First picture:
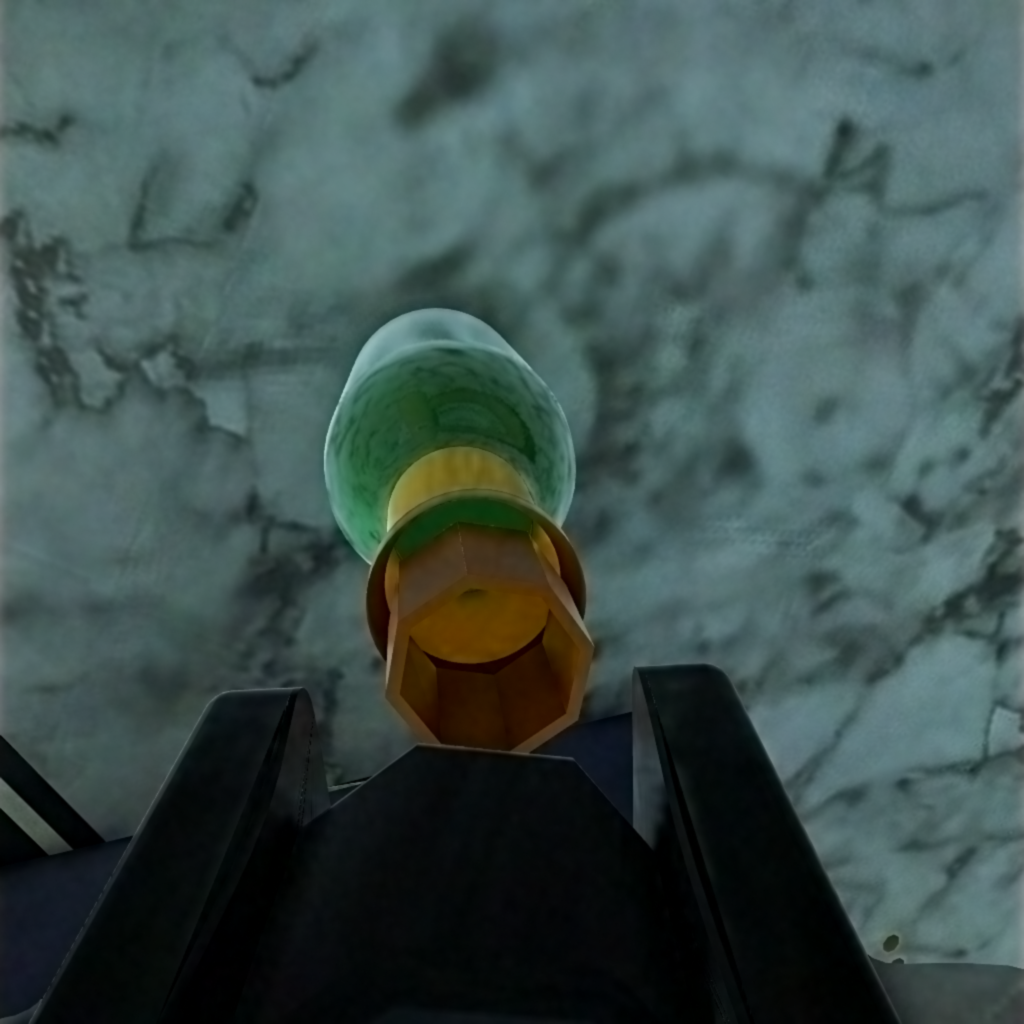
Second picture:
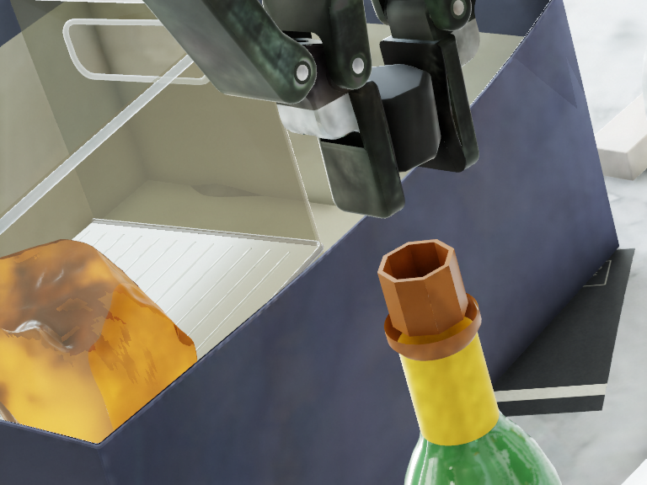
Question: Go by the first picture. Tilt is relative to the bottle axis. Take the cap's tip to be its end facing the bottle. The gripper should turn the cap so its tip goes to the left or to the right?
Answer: So the tip goes to the left.

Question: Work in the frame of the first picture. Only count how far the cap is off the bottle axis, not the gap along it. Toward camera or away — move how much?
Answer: 1 mm toward the camera.

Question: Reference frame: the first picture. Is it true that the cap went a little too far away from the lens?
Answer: Yes

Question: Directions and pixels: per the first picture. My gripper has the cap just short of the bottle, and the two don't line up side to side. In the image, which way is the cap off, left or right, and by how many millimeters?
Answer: Left, 4 mm
